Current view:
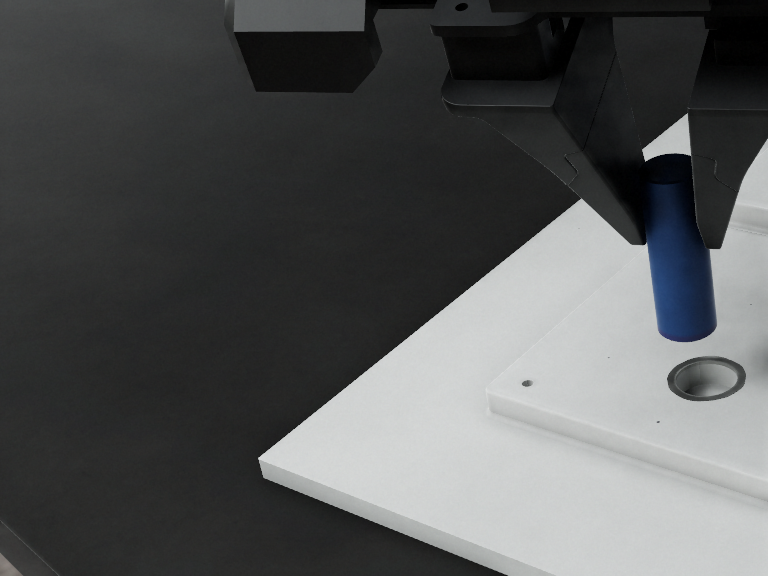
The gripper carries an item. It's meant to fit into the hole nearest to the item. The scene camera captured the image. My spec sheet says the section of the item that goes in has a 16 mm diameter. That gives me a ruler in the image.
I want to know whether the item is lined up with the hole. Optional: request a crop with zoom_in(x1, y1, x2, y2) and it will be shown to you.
zoom_in(318, 120, 768, 570)
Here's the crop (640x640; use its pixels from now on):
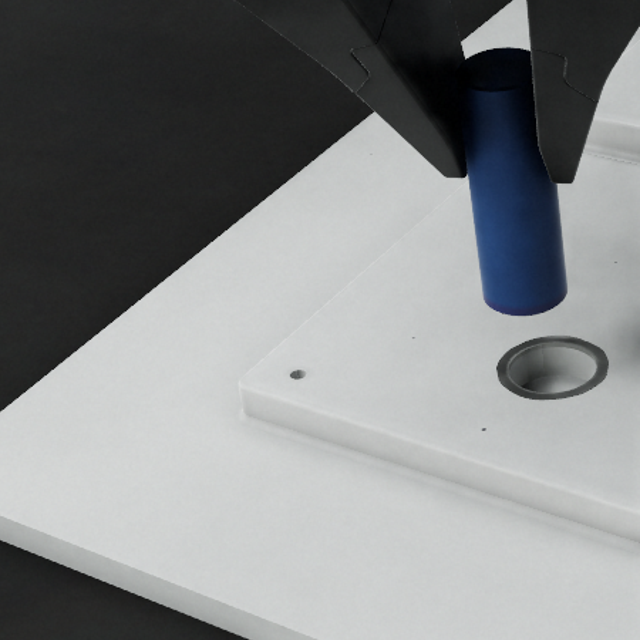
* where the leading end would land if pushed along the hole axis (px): x=534, y=388
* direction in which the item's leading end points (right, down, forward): [0.18, 0.84, 0.52]
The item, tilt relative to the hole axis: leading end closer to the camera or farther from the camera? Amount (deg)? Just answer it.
farther, 1°
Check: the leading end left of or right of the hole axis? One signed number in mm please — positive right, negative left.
-4
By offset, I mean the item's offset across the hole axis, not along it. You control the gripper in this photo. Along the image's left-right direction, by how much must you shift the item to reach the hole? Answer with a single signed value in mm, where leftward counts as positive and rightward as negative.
-4 mm
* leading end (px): x=525, y=294
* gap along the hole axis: 22 mm
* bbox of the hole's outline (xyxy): [508, 343, 596, 393]
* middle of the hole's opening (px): x=552, y=367
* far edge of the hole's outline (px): x=549, y=343
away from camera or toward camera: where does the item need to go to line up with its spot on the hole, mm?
away from camera, 7 mm
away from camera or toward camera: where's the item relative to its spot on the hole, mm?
toward camera, 7 mm
